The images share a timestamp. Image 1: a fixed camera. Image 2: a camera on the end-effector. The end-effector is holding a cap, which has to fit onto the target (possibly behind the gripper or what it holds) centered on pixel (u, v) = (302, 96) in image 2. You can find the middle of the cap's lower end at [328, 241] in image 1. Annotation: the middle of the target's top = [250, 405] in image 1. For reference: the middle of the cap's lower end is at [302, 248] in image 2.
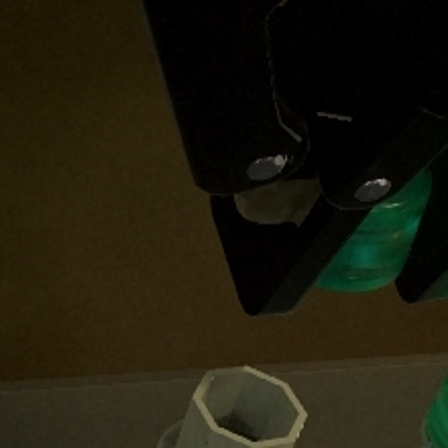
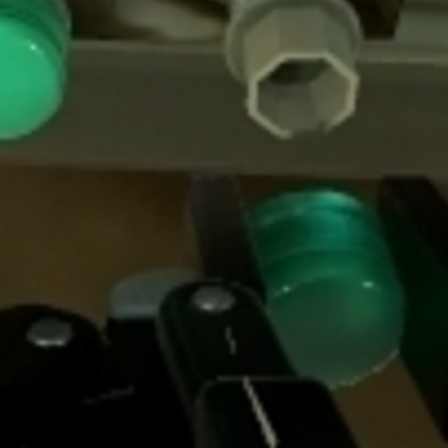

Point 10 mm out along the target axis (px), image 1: [266, 363]
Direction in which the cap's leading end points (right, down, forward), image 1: [-0.28, 0.70, 0.65]
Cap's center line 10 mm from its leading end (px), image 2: [313, 300]
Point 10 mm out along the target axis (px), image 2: [308, 133]
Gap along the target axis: 35.4 mm
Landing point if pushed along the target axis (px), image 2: [279, 101]
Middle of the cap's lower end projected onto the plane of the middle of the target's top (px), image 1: [267, 398]

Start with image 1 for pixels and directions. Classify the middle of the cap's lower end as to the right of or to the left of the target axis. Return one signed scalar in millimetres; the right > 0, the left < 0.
+2.3

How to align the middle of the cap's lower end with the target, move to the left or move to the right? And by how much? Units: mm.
2.3 mm left
